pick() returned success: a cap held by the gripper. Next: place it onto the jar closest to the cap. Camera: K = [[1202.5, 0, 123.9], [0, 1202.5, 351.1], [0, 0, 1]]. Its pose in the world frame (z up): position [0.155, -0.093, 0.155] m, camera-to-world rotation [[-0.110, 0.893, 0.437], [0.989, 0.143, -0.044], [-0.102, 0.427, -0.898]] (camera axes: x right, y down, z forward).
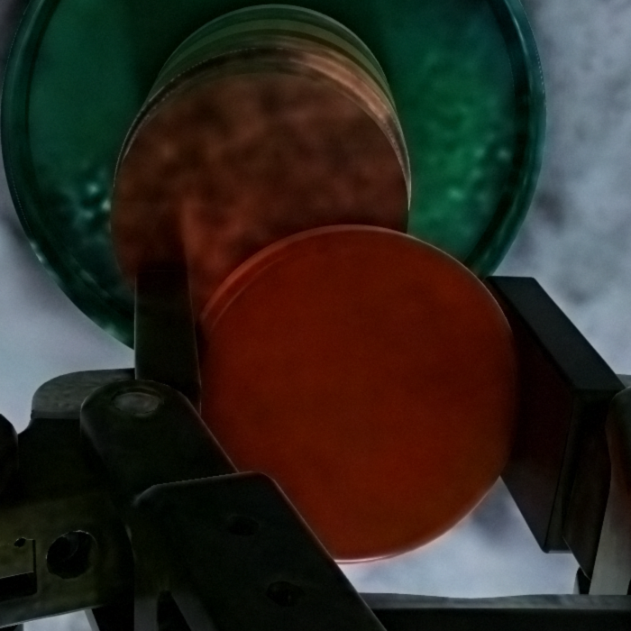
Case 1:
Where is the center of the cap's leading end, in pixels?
(341, 387)
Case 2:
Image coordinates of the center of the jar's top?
(256, 221)
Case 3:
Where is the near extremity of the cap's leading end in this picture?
(325, 224)
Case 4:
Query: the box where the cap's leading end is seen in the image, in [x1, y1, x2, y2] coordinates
[180, 224, 504, 541]
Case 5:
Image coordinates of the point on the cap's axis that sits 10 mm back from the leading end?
(355, 404)
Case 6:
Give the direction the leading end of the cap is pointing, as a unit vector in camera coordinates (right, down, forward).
[0.01, -0.19, 0.98]
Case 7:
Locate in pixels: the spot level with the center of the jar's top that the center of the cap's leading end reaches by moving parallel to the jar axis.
(337, 358)
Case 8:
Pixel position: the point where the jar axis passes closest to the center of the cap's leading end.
(256, 244)
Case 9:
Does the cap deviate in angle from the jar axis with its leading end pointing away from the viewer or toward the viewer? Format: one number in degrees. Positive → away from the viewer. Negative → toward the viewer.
14
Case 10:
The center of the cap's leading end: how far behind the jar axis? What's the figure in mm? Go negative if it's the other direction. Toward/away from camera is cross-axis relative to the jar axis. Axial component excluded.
21
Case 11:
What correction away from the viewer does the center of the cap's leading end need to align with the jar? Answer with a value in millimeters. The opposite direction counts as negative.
-21
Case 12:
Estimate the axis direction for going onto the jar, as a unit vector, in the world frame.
[0.00, 0.00, -1.00]
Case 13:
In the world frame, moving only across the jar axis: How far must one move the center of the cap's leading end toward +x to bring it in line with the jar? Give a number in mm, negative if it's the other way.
-18
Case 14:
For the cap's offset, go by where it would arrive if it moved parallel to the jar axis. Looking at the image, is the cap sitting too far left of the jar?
No
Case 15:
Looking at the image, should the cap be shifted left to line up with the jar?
Yes
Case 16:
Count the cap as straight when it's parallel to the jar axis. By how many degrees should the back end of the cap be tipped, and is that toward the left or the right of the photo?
7°, toward the left.
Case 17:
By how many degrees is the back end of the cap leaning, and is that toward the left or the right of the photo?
7°, toward the right.
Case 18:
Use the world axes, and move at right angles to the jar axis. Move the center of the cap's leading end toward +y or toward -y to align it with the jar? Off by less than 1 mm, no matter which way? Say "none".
-y
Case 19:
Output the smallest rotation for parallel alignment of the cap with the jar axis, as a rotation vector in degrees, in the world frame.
[4, 15, 0]
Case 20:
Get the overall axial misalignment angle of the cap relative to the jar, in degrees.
15°
